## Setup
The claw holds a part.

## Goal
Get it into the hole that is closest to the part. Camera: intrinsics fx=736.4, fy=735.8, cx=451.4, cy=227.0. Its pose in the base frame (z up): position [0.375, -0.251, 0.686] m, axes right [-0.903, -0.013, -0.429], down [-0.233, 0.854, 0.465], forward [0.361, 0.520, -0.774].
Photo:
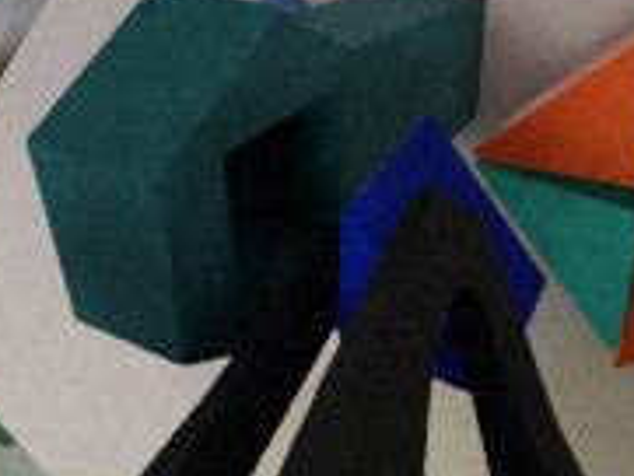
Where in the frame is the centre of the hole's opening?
[291, 197]
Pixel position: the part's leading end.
[381, 224]
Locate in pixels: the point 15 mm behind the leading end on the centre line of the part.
[466, 257]
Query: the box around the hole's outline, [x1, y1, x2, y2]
[221, 86, 341, 314]
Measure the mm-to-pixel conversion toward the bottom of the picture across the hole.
6.1
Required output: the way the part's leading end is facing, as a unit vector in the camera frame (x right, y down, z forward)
[-0.91, -0.35, 0.21]
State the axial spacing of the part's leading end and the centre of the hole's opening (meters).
0.016
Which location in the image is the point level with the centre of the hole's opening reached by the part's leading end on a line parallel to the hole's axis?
[298, 198]
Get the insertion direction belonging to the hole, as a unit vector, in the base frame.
[1.00, -0.05, 0.00]
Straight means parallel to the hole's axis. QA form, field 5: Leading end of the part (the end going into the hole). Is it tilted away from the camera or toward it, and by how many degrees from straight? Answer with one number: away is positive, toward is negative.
-8°
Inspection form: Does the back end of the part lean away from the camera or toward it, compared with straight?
The back end leans 8° away from the camera.
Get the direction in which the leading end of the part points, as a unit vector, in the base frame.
[0.98, -0.18, 0.07]
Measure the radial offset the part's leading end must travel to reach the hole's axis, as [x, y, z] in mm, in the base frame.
[-0.1, -1.2, 2.0]
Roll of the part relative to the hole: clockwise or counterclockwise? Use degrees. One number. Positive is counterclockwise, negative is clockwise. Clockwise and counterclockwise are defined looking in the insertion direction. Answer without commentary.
+8
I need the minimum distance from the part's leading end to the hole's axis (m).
0.002
